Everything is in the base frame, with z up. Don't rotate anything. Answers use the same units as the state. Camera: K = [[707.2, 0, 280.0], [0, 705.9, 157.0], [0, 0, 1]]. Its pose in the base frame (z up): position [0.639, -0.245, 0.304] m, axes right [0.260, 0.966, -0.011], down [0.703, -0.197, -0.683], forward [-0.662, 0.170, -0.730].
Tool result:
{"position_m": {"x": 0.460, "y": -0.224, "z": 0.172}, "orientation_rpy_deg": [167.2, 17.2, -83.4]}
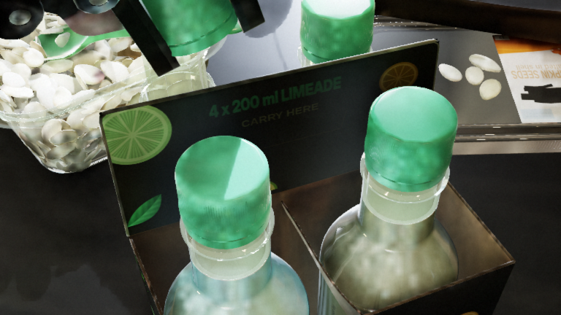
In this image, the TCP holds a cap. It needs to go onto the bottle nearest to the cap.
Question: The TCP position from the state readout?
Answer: {"x": 0.460, "y": -0.224, "z": 0.172}
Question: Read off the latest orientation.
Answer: [167.2, 17.2, -83.4]
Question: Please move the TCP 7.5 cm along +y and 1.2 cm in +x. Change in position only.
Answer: {"x": 0.012, "y": 0.075, "z": 0.000}
